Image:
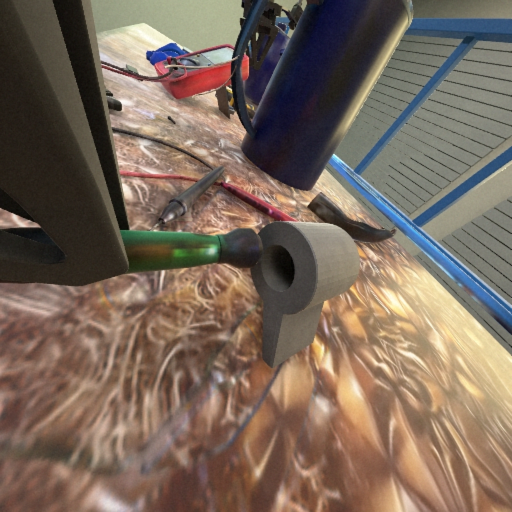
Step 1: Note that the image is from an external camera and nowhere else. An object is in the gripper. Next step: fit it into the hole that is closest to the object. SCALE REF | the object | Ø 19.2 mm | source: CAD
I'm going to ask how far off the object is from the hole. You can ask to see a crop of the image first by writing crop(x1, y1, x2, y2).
crop(70, 150, 320, 400)
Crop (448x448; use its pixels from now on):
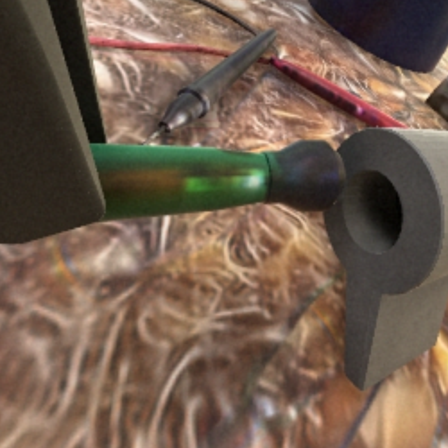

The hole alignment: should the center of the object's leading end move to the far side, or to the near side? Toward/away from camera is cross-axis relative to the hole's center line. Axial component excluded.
Near side

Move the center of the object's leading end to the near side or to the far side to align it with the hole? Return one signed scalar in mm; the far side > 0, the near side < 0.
-8.3

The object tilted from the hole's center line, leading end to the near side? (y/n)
Yes

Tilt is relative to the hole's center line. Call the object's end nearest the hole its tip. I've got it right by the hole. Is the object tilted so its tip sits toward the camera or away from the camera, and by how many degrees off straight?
Tip toward the camera, 8°

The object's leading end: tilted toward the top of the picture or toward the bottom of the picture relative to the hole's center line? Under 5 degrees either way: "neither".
neither

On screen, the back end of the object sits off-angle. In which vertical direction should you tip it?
Down

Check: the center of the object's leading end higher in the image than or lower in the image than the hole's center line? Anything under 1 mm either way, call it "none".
Higher

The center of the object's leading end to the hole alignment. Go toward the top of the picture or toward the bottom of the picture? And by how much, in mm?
Down, 10.8 mm

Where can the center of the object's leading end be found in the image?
[332, 175]

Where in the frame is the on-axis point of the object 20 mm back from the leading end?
[261, 177]

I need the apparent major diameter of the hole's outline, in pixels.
85 px

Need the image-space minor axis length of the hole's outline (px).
59 px

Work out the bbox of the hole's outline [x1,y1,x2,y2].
[342, 169, 403, 253]

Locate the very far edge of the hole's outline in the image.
[343, 212]

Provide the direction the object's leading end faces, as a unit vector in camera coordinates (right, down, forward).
[0.87, -0.05, 0.49]

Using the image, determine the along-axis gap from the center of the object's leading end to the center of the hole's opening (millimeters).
4.4 mm

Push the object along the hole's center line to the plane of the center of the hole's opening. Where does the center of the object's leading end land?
[345, 174]

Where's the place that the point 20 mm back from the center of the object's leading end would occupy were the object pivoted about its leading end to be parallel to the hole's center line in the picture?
[265, 180]

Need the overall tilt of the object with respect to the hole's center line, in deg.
8 degrees
